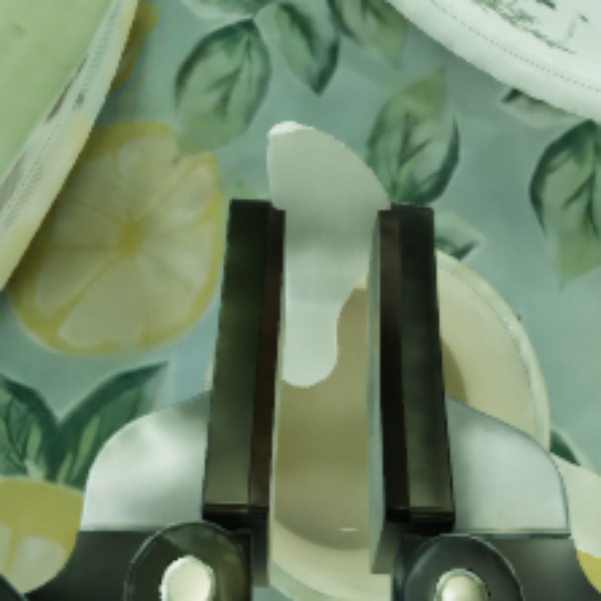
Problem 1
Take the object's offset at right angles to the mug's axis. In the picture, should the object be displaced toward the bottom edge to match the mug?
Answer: Yes

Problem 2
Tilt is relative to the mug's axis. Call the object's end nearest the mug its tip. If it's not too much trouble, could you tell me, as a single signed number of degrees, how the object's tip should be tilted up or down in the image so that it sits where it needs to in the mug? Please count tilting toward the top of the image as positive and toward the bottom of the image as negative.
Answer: +8°

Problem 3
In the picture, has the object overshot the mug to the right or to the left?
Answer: It has overshot to the left.

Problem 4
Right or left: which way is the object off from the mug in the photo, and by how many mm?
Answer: Left, 17.9 mm

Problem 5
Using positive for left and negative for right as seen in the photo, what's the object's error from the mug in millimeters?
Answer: +17.9 mm
